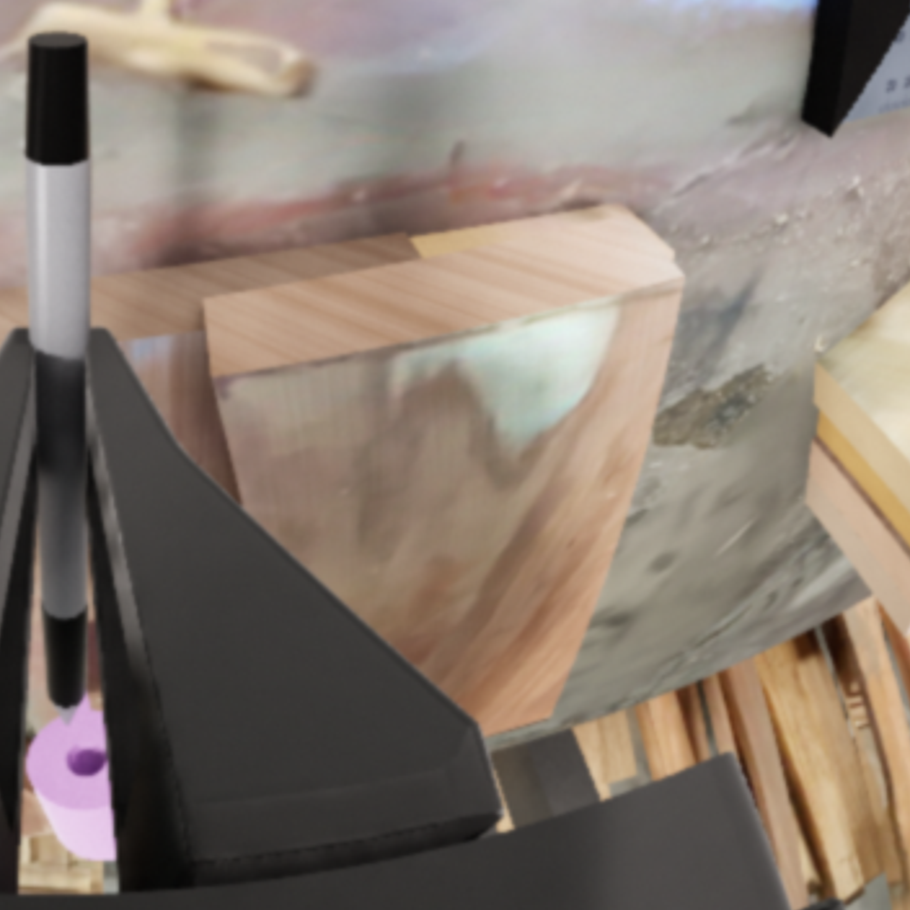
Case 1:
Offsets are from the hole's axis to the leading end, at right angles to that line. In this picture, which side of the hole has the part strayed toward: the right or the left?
It has strayed toward the left.

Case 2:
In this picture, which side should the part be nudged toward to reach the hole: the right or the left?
It should be nudged toward the right.

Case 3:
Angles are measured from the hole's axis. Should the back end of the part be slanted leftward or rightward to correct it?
It should be slanted leftward.

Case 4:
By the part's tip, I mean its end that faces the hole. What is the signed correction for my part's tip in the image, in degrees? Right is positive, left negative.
7°

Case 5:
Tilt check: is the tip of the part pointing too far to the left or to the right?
left
